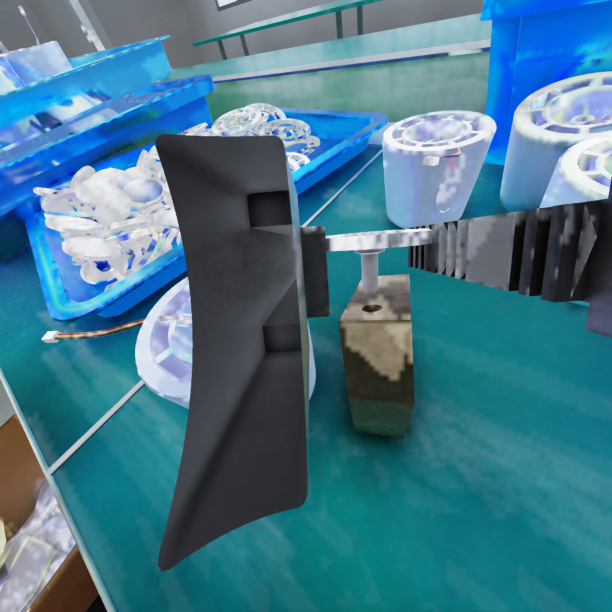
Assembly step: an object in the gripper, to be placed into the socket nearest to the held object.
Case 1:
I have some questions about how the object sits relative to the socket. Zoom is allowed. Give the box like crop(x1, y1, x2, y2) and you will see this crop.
crop(310, 210, 430, 330)
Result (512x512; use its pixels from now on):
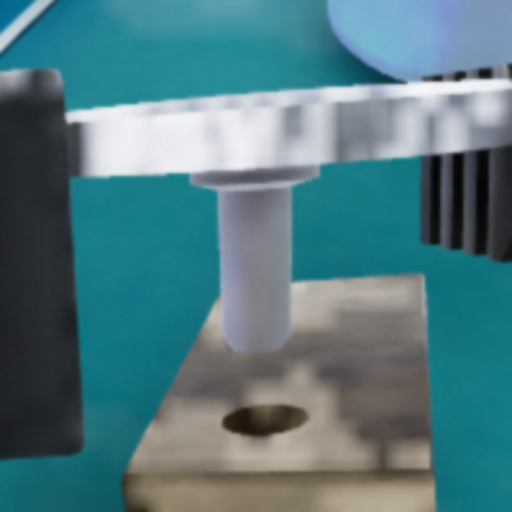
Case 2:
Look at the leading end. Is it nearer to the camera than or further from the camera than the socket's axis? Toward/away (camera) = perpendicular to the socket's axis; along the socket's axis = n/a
Further
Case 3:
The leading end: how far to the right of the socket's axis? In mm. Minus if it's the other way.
-0.1
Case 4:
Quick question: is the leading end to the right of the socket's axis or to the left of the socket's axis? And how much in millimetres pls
0.1 mm left
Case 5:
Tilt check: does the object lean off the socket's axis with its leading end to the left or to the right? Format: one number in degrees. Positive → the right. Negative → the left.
-4
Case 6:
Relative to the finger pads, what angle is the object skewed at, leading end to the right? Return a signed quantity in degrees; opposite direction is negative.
0
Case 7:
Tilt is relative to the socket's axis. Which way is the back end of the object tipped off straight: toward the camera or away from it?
The back end is tipped away from the camera.
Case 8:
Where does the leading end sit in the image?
(257, 348)
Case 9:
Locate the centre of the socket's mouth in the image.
(264, 419)
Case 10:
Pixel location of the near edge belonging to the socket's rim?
(266, 435)
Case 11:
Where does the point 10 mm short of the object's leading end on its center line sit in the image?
(254, 202)
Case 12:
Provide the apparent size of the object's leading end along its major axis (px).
68
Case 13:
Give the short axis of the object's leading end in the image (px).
13
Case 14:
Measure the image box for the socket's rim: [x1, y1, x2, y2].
[221, 404, 309, 435]
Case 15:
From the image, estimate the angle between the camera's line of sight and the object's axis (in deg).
79
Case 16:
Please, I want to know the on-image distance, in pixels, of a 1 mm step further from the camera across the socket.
5.2
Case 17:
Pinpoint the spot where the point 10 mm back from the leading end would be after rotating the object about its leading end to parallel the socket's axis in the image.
(244, 205)
